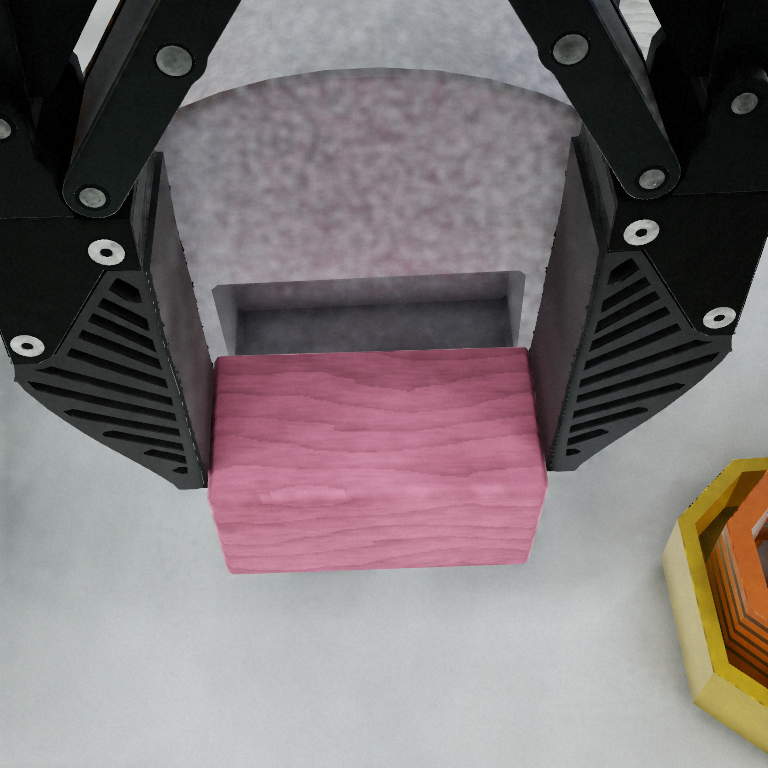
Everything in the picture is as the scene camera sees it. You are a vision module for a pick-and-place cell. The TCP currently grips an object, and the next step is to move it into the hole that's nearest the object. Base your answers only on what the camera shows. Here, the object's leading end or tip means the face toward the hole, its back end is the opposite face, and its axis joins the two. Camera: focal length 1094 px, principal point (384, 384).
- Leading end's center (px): (372, 393)
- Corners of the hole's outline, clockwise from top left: (210, 285), (526, 270), (515, 367), (235, 380)
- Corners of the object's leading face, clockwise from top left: (213, 351), (529, 342), (512, 430), (232, 439)
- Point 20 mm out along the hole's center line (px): (374, 405)
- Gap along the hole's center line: 14.4 mm
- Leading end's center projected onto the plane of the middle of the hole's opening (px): (370, 339)
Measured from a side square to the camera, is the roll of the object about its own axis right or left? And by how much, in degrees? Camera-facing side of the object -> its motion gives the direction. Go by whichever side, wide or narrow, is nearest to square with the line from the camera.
Right, 1.2°
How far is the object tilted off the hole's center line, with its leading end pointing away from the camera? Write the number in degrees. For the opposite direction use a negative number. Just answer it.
0.4
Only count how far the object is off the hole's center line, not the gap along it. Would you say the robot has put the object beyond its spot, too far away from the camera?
Yes
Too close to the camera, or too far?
Too far.
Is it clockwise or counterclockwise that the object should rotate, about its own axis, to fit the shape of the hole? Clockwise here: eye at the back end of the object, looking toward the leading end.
Counterclockwise
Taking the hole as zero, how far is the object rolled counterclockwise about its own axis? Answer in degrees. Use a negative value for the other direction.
-2.2
